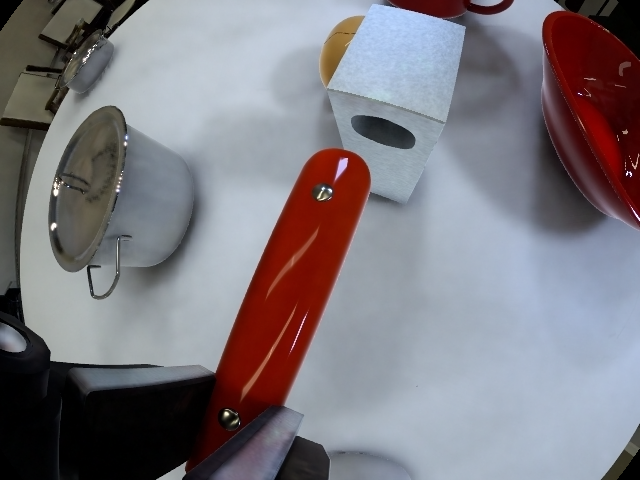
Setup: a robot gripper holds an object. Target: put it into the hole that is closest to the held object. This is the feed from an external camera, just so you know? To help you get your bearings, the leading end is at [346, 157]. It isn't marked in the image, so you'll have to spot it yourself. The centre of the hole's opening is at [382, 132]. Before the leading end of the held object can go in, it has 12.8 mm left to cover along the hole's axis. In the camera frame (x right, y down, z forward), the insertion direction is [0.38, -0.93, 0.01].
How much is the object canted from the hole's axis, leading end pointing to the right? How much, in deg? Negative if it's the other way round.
-1

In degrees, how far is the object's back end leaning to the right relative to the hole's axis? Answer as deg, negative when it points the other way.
1

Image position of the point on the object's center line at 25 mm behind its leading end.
[312, 238]

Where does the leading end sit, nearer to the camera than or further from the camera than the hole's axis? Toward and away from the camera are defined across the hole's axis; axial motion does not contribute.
Nearer

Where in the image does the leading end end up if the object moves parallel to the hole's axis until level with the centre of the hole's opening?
[361, 119]

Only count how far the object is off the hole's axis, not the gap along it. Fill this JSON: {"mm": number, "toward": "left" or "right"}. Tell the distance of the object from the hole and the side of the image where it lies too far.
{"mm": 7, "toward": "left"}

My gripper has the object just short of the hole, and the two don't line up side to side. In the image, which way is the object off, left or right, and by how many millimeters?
Left, 7 mm

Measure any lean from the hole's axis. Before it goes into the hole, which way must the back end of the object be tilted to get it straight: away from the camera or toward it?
The back end must be tilted 19° away from the camera.

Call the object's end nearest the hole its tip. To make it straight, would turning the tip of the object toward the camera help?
Yes

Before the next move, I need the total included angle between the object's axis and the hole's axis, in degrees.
19
